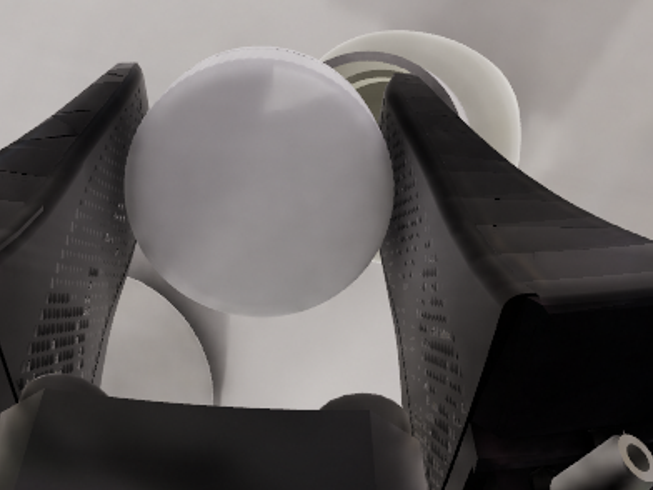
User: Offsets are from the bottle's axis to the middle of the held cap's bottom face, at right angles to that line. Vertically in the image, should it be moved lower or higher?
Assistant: Higher
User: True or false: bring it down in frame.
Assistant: False
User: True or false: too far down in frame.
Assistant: True
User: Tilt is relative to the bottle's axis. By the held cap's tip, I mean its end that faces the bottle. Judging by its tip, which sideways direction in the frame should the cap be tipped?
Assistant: Right
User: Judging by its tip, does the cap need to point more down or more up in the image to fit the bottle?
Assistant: down
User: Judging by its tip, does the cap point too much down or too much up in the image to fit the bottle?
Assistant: up
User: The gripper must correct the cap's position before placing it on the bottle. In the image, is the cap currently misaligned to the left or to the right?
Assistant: To the left
